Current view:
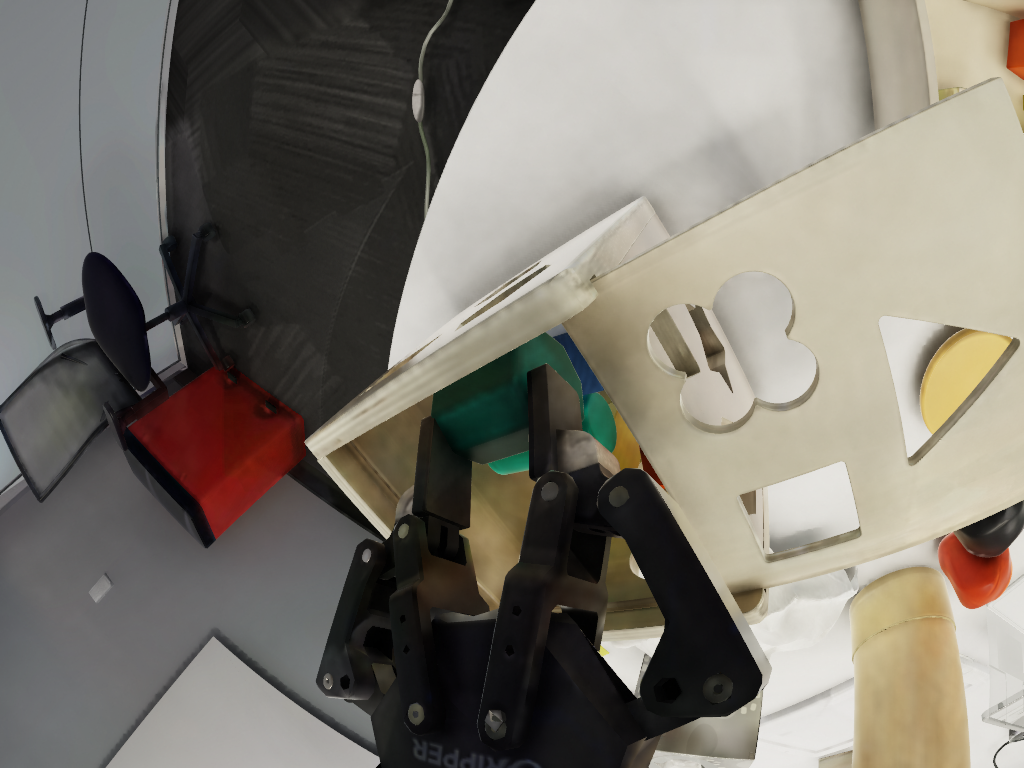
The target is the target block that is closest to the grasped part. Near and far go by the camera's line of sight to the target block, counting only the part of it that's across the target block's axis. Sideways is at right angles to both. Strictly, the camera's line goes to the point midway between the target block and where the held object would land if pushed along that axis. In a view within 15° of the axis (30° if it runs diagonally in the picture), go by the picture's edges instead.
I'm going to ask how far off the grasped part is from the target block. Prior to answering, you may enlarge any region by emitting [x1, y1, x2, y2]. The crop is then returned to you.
[440, 280, 650, 490]
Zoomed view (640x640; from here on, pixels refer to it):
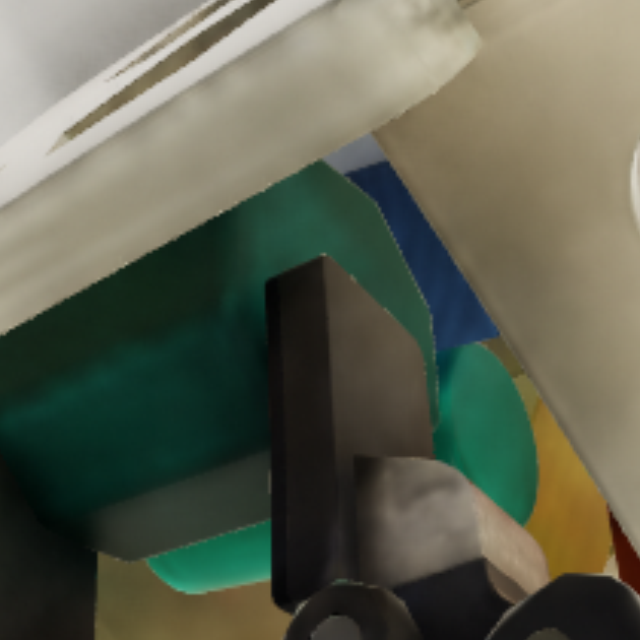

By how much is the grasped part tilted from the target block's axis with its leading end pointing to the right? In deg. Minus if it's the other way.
9.7

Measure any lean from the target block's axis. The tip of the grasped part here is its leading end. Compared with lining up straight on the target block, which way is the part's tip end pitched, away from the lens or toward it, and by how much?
Away from the lens, 5.7°

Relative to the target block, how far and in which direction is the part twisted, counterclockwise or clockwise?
It's twisted 8.4° counterclockwise.

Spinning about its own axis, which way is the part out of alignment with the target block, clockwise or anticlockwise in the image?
It's out anticlockwise.

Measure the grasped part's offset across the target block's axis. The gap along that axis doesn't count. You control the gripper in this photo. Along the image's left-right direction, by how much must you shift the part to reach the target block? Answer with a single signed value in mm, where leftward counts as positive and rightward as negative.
-7.2 mm
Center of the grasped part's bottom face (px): (278, 311)
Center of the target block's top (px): (370, 272)
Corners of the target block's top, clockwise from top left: (237, 204), (424, 149), (504, 341), (321, 380)
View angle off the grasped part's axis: 33.2 deg
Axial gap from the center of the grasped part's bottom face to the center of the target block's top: 17.5 mm
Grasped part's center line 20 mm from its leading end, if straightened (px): (218, 394)
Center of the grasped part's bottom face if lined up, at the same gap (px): (329, 335)
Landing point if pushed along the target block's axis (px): (322, 249)
